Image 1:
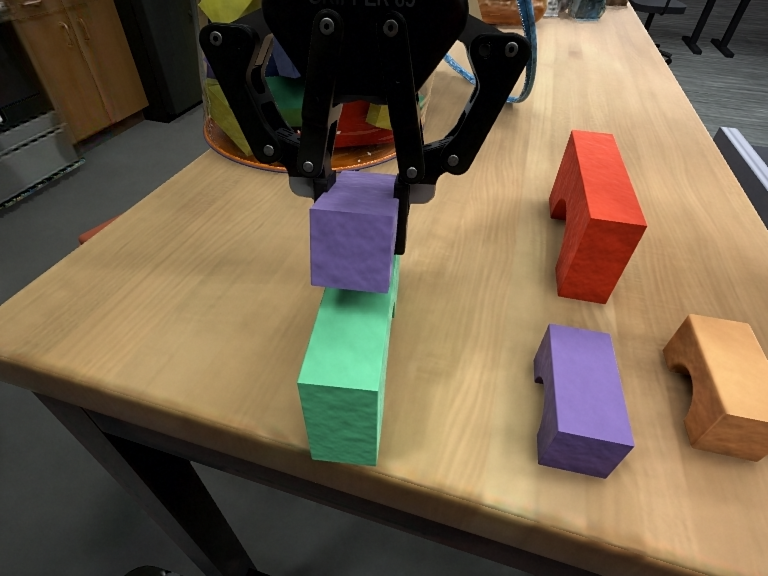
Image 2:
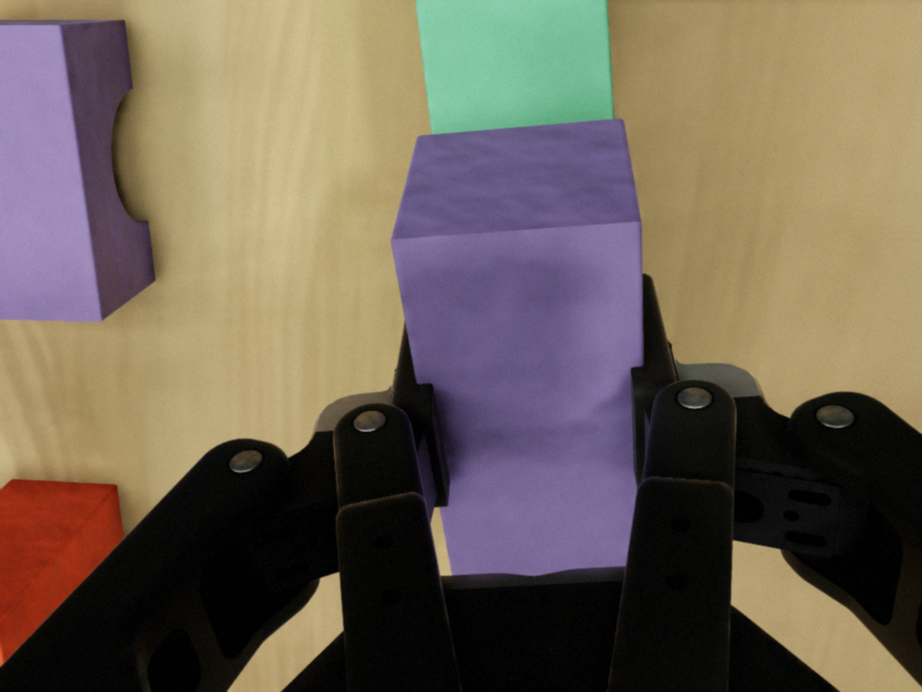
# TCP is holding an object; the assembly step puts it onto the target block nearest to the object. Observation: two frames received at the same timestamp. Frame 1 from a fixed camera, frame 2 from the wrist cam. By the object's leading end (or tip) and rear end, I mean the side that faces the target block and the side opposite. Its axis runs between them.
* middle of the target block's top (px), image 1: [361, 275]
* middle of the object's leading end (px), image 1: [361, 257]
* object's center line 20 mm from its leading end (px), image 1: [362, 222]
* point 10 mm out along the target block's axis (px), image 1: [361, 261]
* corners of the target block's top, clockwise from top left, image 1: [350, 201], [403, 206], [379, 391], [295, 383]
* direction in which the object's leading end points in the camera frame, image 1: [-0.06, 0.88, 0.47]
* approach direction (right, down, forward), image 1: [-0.03, 0.73, 0.69]
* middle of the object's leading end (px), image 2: [534, 303]
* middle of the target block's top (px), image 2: [536, 284]
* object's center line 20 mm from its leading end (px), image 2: [533, 363]
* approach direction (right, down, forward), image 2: [0.09, -0.35, 0.93]
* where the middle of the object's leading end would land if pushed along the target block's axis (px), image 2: [535, 284]
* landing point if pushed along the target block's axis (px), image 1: [361, 275]
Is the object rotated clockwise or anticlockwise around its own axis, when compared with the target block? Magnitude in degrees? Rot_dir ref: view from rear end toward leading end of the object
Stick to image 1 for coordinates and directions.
clockwise, 1°
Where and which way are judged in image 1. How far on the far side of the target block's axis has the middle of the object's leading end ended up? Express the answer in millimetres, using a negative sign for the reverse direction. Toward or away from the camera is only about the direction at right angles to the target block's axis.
0.1
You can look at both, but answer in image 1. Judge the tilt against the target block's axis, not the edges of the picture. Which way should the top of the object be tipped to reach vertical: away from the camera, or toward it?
toward
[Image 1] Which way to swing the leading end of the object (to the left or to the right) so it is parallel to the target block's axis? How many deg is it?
right, 3°
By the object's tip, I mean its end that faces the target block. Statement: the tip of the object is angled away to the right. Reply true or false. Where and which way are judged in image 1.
false
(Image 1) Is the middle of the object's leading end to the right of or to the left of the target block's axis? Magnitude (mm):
right, 0.1 mm
